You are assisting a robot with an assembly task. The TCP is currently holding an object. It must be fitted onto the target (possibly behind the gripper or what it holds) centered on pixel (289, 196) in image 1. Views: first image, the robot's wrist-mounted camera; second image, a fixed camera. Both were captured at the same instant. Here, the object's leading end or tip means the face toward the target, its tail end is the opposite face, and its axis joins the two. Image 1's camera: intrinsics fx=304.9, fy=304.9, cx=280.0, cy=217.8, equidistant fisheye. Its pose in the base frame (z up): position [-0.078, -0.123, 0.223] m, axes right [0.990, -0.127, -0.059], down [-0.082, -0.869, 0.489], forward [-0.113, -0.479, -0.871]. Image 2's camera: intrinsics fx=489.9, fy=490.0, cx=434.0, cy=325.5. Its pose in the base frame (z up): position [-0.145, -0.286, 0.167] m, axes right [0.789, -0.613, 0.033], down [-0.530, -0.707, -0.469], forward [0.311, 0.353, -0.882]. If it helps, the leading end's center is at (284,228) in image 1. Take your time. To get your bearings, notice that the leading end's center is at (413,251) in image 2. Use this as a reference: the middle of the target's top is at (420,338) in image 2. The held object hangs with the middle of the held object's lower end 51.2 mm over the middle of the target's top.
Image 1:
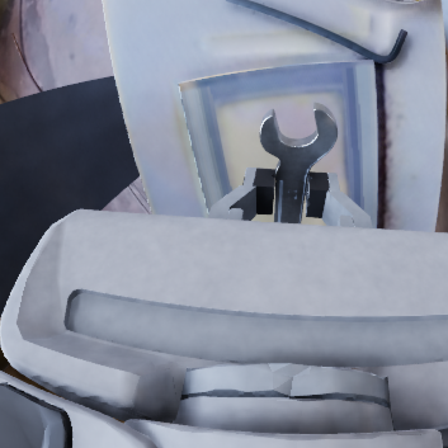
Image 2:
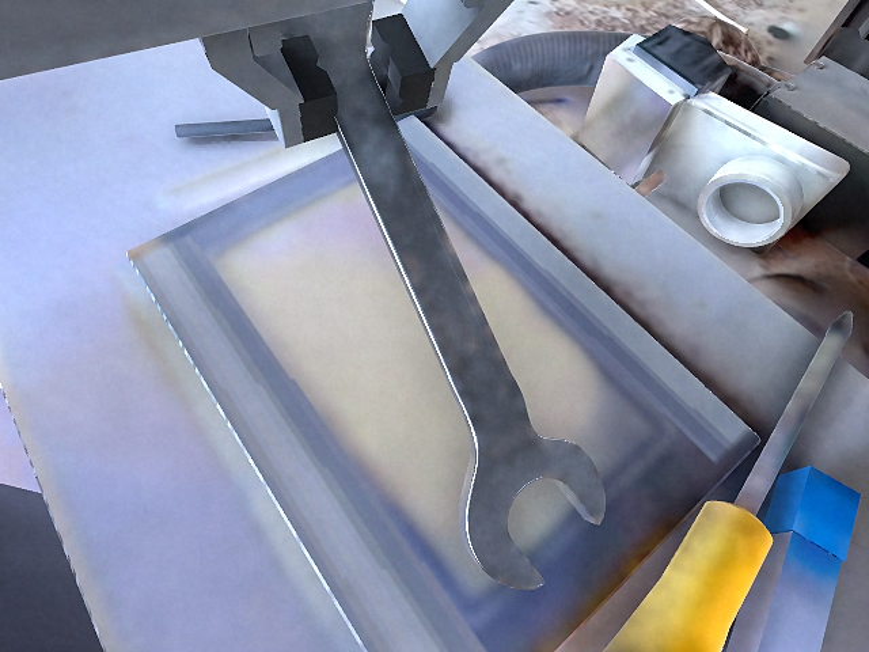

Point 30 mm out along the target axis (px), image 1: (288,214)
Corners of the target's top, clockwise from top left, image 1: (176,82), (374,57), (374,285), (230,294)
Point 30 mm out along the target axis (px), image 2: (420,294)
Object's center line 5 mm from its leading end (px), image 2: (417,245)
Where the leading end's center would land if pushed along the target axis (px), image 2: (414,336)
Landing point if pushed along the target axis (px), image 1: (287,194)
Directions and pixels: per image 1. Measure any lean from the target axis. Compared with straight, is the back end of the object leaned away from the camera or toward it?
Away from the camera
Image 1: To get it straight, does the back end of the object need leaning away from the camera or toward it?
Toward the camera
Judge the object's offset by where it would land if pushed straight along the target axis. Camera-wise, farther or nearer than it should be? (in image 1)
Nearer
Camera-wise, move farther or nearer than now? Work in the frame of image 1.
Farther
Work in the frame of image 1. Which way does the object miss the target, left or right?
left
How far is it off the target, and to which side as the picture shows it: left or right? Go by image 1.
1.6 mm to the left
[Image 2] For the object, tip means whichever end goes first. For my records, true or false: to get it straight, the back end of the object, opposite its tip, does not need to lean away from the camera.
False
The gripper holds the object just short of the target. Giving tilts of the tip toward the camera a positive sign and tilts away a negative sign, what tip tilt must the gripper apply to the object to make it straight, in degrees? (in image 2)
+18°
